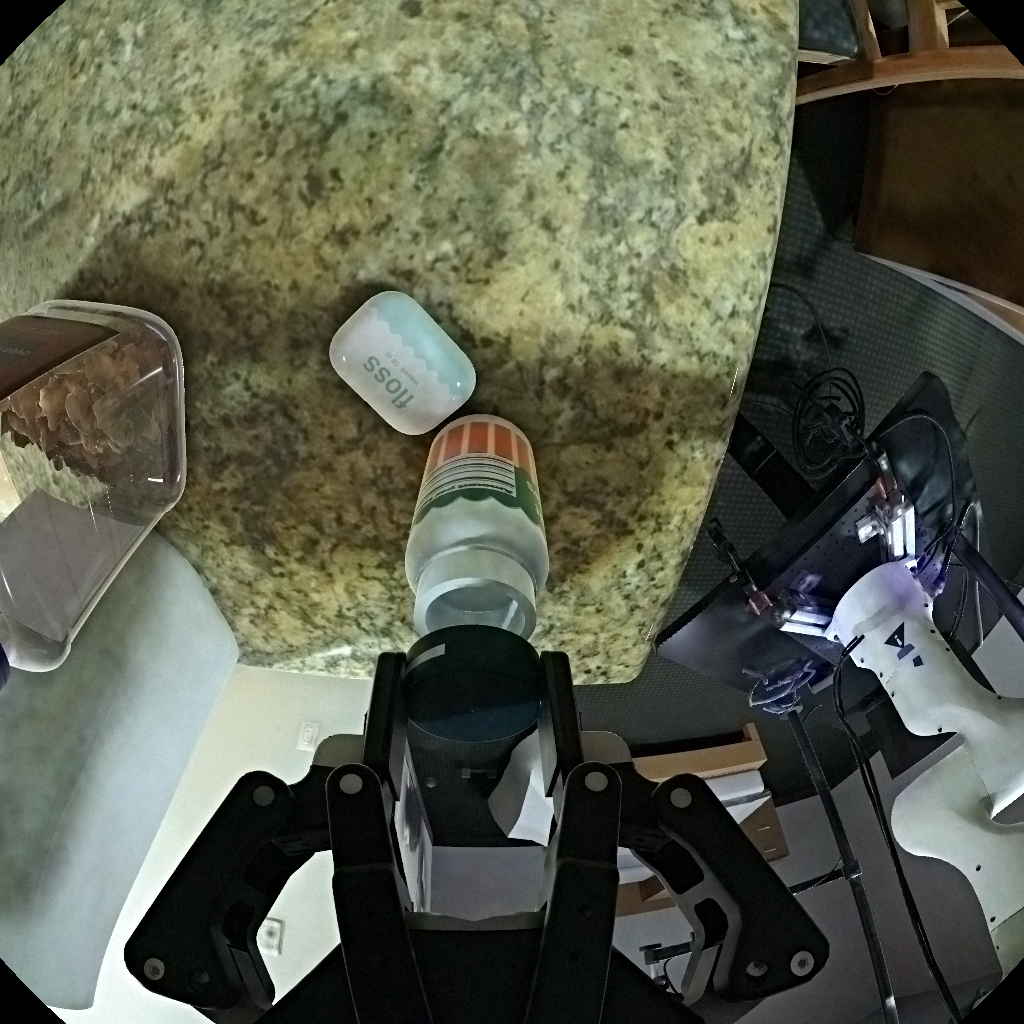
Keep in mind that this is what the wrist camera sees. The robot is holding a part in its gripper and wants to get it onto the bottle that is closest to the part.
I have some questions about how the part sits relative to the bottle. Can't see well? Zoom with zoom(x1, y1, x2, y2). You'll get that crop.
zoom(380, 510, 610, 740)
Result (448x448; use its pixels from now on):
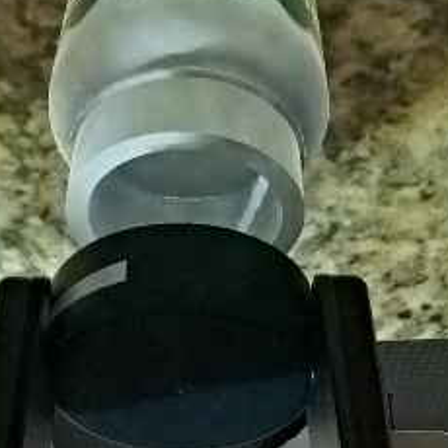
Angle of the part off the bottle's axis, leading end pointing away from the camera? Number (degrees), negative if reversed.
+2
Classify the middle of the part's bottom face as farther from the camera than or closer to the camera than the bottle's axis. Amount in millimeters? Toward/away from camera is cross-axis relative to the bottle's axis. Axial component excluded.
Farther, 5 mm
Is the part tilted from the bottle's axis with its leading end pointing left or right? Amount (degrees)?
Left, 1 degree
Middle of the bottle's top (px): (184, 219)
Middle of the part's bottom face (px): (180, 311)
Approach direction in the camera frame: [-0.04, -0.57, 0.82]
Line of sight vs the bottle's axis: 49 degrees
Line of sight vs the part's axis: 52 degrees
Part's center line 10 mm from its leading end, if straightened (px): (179, 366)
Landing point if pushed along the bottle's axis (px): (181, 238)
